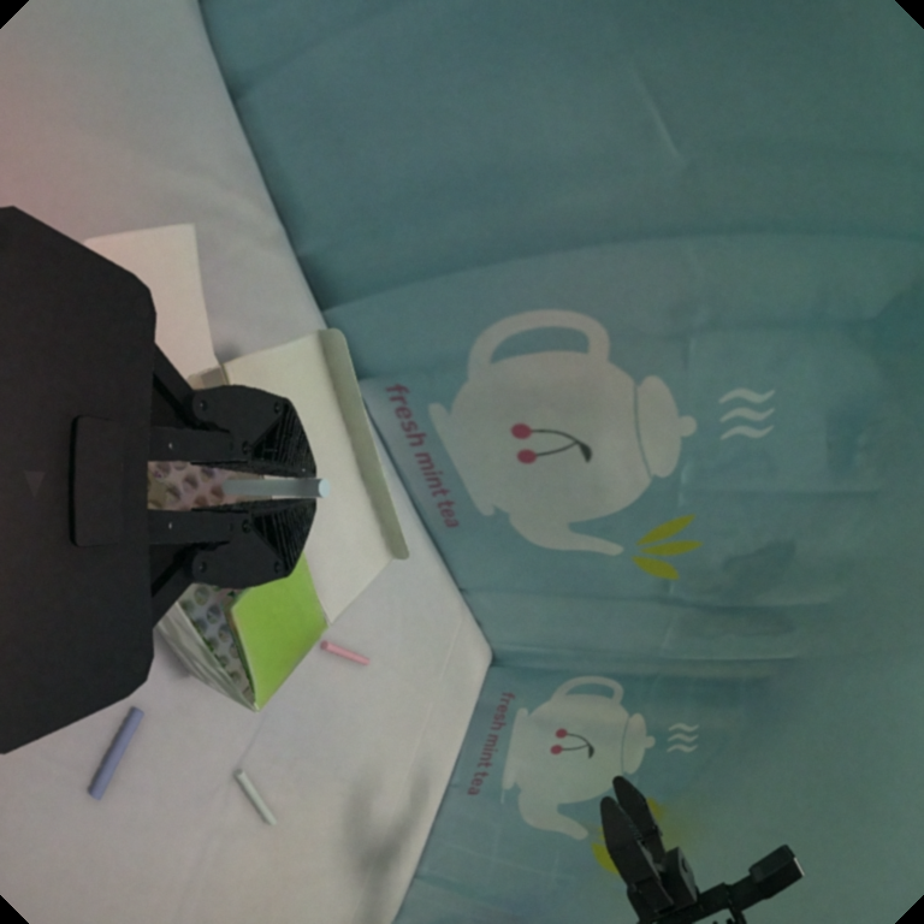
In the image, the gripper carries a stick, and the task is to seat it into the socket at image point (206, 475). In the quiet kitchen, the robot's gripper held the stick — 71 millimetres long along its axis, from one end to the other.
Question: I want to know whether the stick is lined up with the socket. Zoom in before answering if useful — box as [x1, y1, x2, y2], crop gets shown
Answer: [170, 450, 300, 580]
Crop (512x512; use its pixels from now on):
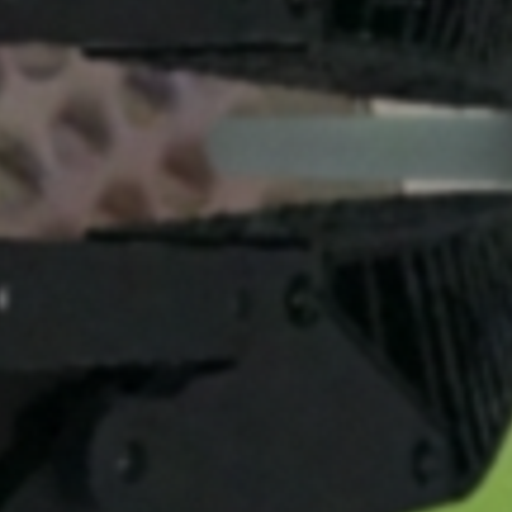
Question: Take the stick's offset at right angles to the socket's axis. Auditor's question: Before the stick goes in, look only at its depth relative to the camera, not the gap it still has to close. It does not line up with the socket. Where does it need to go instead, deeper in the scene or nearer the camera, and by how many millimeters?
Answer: Nearer the camera, 12 mm
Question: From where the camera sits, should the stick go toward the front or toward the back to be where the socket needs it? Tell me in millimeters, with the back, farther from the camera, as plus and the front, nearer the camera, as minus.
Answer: -12 mm
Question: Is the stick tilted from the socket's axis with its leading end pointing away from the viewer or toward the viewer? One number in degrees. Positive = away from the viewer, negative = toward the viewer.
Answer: -5.3
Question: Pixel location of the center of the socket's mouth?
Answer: (146, 98)
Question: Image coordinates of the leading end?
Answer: (225, 145)
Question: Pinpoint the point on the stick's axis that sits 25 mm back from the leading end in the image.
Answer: (342, 147)
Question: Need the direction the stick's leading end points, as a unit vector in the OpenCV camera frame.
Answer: [-0.94, 0.03, 0.34]
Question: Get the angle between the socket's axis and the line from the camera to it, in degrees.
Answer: 31.3
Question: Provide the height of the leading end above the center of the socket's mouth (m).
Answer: 0.002
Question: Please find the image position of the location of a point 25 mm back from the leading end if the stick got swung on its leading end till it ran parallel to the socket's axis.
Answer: (329, 147)
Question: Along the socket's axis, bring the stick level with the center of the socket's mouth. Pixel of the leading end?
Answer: (215, 145)
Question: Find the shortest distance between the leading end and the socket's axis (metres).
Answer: 0.014
